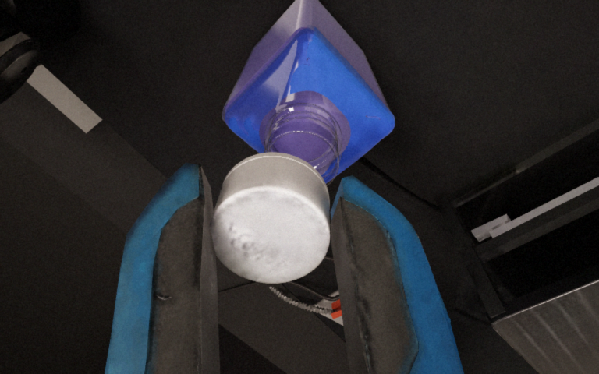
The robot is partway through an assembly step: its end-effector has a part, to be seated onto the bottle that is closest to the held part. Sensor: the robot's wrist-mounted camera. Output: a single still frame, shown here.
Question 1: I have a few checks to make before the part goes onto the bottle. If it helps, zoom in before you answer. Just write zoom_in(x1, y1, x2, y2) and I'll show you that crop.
zoom_in(190, 90, 390, 290)
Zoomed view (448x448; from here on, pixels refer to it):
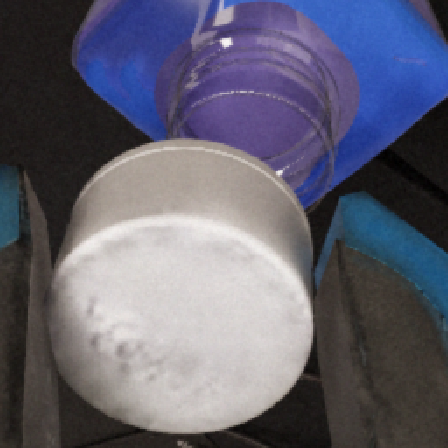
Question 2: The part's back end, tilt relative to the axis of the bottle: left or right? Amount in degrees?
left, 0.5°
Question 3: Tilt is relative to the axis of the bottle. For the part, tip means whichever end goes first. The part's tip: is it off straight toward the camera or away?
Away, by 5.5°.
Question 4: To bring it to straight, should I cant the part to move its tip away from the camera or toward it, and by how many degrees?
Tip toward the camera, 5.5°
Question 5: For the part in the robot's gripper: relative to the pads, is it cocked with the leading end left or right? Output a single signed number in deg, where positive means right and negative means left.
5.4
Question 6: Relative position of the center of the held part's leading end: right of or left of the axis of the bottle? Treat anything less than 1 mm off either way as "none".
left
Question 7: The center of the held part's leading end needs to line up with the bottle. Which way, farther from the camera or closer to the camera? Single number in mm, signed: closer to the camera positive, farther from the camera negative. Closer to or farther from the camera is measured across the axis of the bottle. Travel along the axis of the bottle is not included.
-0.5
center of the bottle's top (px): (249,166)
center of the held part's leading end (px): (190,249)
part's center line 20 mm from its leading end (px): (178,322)
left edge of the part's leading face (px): (67,239)
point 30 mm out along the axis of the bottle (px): (245,260)
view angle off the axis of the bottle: 31.6°
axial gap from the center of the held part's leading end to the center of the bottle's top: 29.0 mm
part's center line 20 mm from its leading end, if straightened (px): (179,332)
